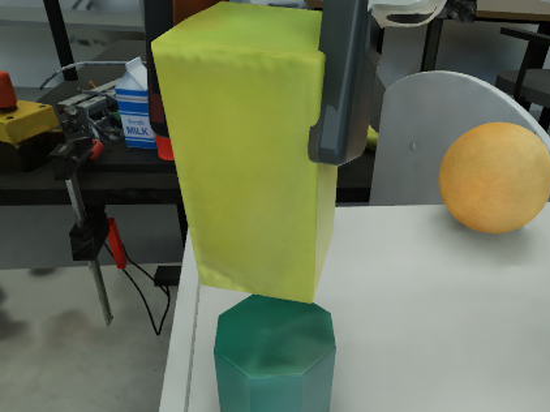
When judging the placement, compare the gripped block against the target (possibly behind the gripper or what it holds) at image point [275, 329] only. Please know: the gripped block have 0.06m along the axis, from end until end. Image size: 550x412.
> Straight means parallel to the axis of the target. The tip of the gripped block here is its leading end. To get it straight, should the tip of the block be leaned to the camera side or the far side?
Lean it 7° to the camera side.

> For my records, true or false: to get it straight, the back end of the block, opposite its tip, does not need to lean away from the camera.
False

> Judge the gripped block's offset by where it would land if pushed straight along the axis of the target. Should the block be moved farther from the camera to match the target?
Yes

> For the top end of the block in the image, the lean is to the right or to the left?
left

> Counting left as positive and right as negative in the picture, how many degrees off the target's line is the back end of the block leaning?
2°

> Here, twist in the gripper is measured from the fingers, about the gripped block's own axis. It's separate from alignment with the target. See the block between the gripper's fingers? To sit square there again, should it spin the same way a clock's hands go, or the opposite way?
It should spin the same way as a clock's hands, by 6°.

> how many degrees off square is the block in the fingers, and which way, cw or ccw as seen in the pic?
6° ccw

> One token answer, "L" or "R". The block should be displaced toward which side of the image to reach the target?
R

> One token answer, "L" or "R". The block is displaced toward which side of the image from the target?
L
